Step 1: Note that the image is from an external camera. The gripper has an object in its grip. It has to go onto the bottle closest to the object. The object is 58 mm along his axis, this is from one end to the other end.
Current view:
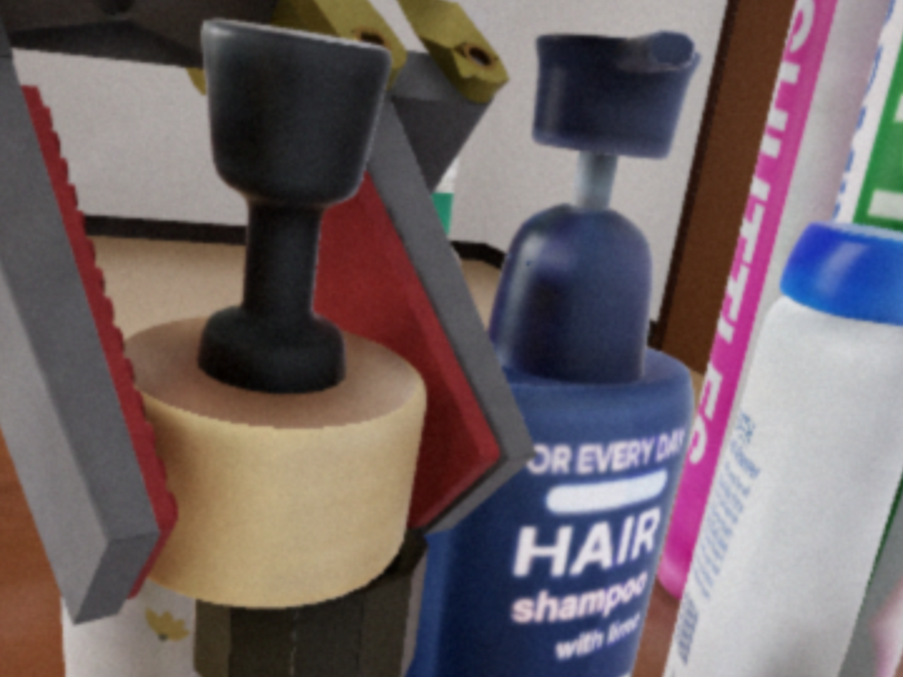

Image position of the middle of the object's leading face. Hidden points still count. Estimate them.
(259, 522)
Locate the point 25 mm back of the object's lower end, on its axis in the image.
(274, 341)
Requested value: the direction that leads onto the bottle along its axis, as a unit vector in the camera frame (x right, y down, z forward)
[-0.11, 0.93, 0.36]
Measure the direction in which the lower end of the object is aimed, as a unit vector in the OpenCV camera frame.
[-0.15, 0.89, 0.43]
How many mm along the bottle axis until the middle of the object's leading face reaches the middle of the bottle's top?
3.4 mm
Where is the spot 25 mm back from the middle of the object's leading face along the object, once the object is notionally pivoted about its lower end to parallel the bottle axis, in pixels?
(269, 335)
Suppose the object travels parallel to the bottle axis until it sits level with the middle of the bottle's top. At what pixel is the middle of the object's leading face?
(258, 545)
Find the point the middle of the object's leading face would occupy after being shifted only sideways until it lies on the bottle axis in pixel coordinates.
(314, 511)
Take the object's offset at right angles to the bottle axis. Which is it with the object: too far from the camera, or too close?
Too close to the camera, 4.0 mm.
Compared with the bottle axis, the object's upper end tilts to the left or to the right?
Right
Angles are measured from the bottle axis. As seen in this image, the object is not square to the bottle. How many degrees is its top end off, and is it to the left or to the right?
2 degrees, to the right
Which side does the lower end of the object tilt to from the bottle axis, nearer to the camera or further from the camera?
Further
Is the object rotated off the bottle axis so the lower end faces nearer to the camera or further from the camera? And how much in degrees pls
5° further
